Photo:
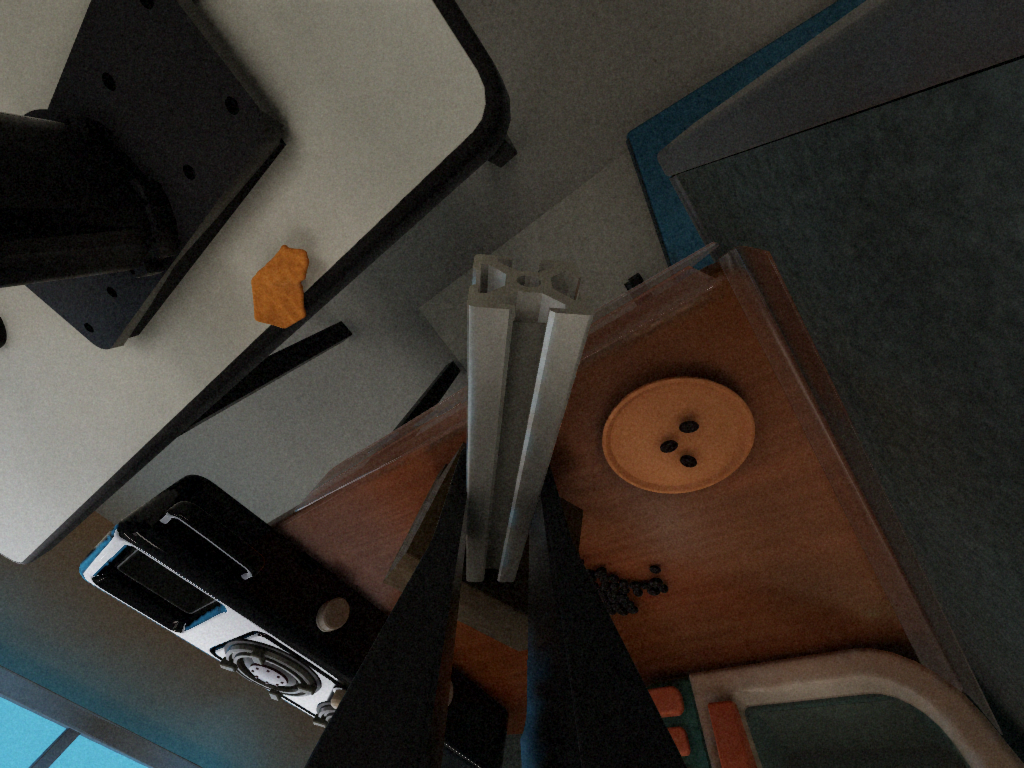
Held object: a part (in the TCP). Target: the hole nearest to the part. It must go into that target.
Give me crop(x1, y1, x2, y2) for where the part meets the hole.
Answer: crop(380, 420, 630, 670)
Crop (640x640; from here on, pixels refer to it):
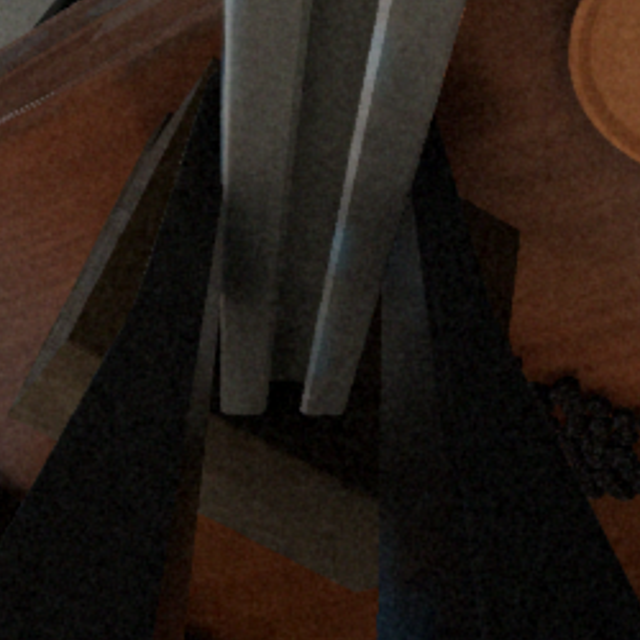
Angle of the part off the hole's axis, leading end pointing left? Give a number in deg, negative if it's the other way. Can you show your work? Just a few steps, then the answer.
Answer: Leading end at (284, 348)
50 mm back along its center line: (303, 209)
If it were straight, that would be at (429, 240)
The difference has a component of 116.9 px left
At about 6.51 px/mm, that's 116.9 / 6.51 = 18.0 mm
Its back end leans asin(18.0 / 50) = 21° that way, so its leading end points right
So: -21
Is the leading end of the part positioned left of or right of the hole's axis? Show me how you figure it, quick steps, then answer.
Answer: Leading end at (284, 348), hole at (282, 335)
Gap along the axis ≈ 6.0 mm
Pushed straight in, it lands at (271, 358)
Its miss has a component of 10.4 px left
Scale that way ≈ 5.06 px/mm
Offset = 10.4 / 5.06 = 2.1 mm
So: left
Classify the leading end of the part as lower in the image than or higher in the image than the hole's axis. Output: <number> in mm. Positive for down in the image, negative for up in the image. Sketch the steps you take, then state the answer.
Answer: Leading end at (284, 348), hole at (282, 335)
Gap along the axis ≈ 6.0 mm
Pushed straight in, it lands at (271, 358)
Its miss has a component of 24.3 px down in the image
Scale that way ≈ 5.83 px/mm
Offset = 24.3 / 5.83 = 4.2 mm
So: 4.2
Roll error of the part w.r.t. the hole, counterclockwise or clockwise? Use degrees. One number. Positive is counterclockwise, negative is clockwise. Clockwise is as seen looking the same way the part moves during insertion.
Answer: 17
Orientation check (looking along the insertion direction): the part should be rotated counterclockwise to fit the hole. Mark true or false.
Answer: False
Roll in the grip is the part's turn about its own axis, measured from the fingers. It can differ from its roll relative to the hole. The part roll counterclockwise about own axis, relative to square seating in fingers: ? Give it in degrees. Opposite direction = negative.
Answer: 0
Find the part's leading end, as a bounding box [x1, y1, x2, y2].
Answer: [219, 286, 345, 415]
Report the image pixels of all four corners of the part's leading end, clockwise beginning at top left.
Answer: (229, 286), (342, 289), (345, 415), (219, 414)
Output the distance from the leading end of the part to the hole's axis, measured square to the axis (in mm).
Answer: 4.6 mm
